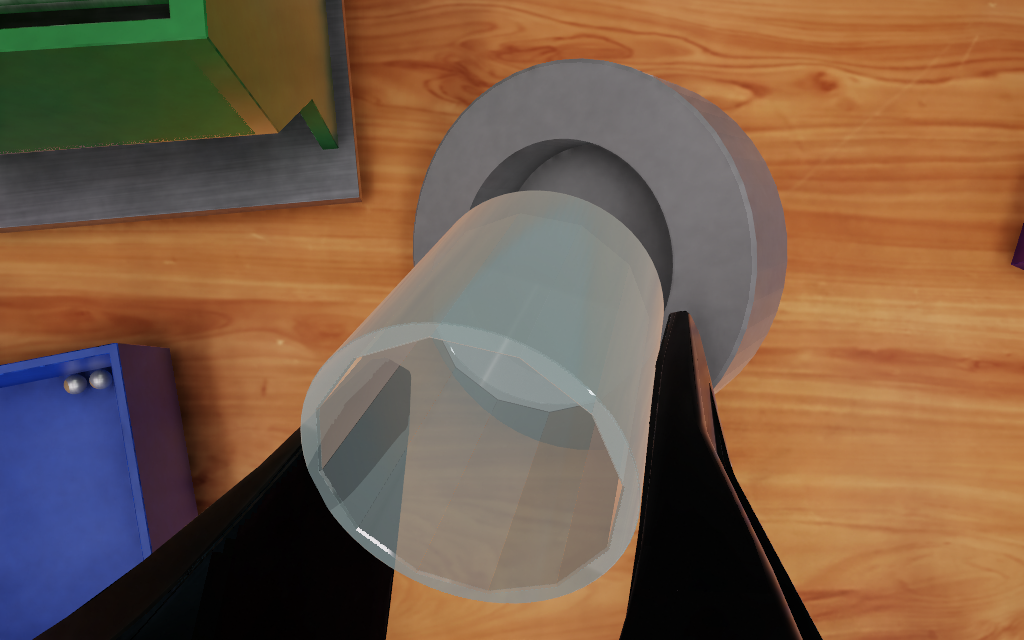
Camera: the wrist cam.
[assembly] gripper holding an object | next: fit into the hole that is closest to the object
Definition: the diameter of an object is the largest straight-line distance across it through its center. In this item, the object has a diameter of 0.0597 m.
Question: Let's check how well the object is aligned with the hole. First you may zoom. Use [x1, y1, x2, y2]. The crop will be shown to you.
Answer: [260, 0, 830, 570]
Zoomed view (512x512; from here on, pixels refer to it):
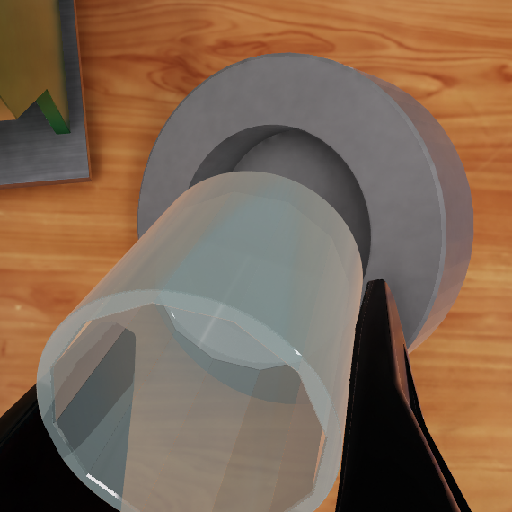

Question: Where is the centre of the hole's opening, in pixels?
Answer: (266, 236)

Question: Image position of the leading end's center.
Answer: (253, 274)

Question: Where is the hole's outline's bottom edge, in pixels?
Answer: (288, 341)

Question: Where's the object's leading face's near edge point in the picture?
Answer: (357, 244)

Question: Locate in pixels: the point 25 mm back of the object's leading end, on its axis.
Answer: (232, 319)

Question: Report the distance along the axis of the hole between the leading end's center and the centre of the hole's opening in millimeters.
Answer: 12.8 mm

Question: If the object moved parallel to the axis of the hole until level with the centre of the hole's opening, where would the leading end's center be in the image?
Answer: (275, 268)

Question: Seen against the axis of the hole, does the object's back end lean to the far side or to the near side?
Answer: near side

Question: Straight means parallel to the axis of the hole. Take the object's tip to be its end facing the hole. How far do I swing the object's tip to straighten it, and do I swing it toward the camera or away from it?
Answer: 14°, toward the camera

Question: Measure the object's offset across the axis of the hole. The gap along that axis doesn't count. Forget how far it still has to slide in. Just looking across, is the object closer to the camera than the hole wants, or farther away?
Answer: closer

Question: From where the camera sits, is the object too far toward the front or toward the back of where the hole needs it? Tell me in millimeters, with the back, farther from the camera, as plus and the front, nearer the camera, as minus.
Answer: -0.8 mm

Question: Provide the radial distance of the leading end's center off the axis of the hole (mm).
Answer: 10.1
